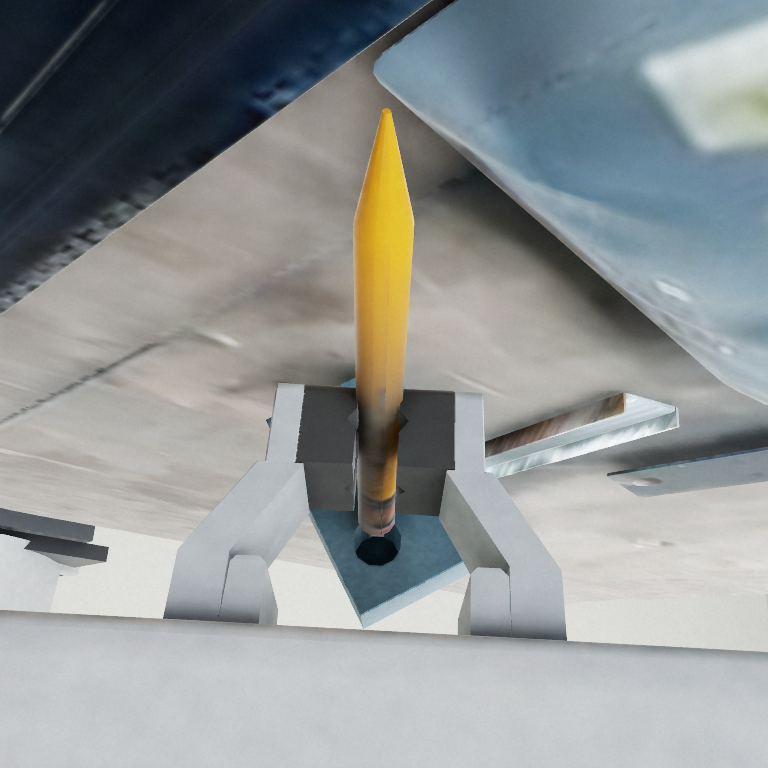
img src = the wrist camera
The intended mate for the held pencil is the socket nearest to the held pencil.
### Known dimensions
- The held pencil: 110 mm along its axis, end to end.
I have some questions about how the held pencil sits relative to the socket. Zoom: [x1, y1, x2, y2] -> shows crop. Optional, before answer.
[300, 460, 470, 630]
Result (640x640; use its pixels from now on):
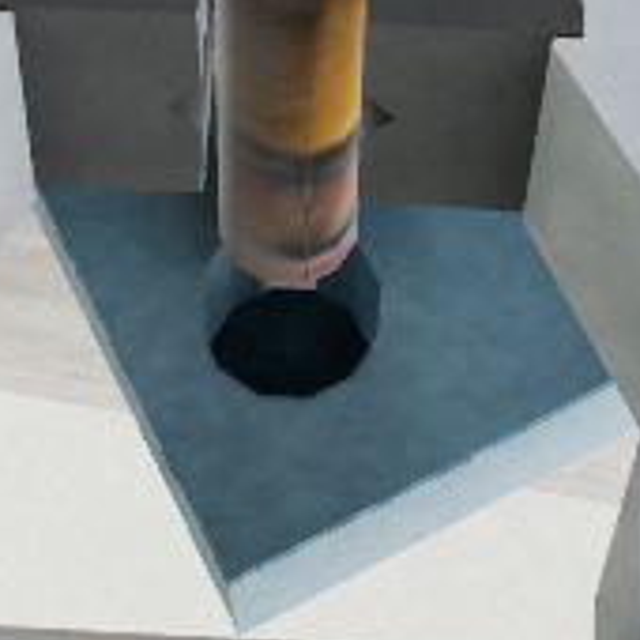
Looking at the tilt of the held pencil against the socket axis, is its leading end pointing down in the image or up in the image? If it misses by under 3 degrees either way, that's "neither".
down
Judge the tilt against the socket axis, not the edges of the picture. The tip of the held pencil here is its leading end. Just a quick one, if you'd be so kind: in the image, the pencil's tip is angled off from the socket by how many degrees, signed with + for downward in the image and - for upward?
+13.5°
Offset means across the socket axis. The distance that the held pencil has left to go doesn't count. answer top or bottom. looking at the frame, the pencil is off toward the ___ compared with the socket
top
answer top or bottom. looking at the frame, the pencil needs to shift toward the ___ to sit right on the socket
bottom
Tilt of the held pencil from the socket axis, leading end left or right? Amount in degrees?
left, 0.8 degrees
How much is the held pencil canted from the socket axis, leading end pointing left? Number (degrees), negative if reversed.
0.8
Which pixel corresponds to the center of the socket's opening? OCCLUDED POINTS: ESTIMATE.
(288, 305)
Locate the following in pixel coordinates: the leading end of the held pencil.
(288, 235)
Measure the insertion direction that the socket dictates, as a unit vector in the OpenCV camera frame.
[0.00, 0.36, 0.93]
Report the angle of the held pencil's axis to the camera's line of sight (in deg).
25.3 degrees
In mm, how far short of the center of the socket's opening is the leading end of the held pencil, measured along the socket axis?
Can't tell exactly when looking along the axis: probably 0 to 13 mm. A look from the side would help.
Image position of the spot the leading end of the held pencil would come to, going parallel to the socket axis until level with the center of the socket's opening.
(288, 246)
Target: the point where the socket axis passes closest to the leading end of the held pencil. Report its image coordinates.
(288, 295)
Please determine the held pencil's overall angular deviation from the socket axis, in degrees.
13.6 degrees
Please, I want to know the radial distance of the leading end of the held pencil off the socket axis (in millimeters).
3.6 mm
